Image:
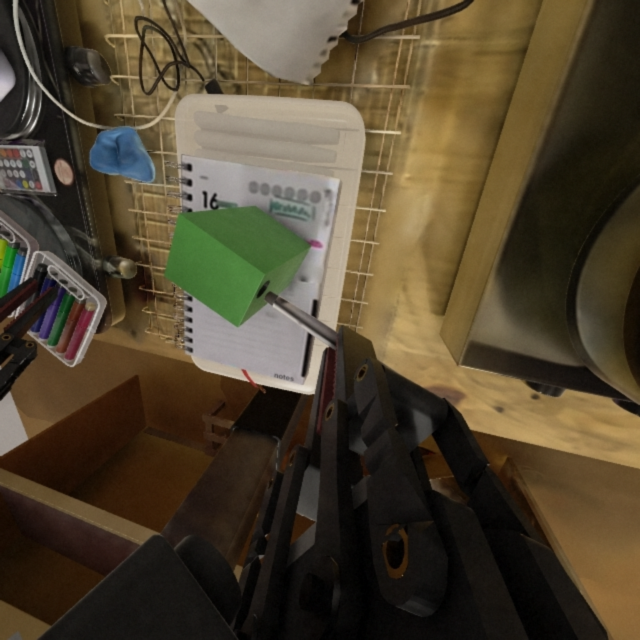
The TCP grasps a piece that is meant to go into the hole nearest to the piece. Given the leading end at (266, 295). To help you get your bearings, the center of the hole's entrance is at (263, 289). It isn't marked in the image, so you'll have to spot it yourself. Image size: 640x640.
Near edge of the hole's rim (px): (261, 288)
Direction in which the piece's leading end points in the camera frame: [-0.83, -0.55, 0.00]
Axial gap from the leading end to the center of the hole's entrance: 5.5 mm
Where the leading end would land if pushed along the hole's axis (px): (259, 290)
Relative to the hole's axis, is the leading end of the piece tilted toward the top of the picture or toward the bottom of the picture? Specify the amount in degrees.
2° down
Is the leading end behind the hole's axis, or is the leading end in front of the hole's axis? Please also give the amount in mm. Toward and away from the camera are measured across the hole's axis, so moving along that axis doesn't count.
Can't tell exactly from this view: probably between 14.0 mm in front and 2.0 mm in front. A closer look or another angle would help.
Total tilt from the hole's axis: 2°
